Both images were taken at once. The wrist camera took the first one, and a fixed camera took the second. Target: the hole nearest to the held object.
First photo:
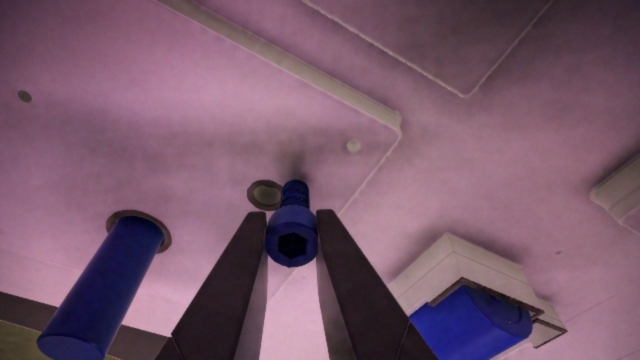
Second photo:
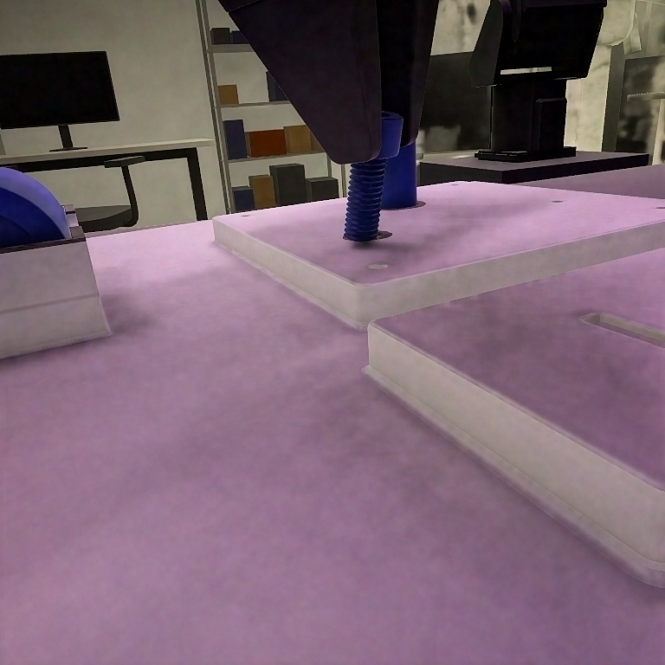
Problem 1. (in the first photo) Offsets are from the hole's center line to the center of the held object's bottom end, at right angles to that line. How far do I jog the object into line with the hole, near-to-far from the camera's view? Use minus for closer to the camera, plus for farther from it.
+5 mm

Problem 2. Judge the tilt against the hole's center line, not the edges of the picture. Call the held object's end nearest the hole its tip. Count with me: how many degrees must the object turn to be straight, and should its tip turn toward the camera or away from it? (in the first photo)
12.9 degrees, toward the camera.

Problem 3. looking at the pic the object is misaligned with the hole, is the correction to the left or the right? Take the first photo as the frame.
to the left
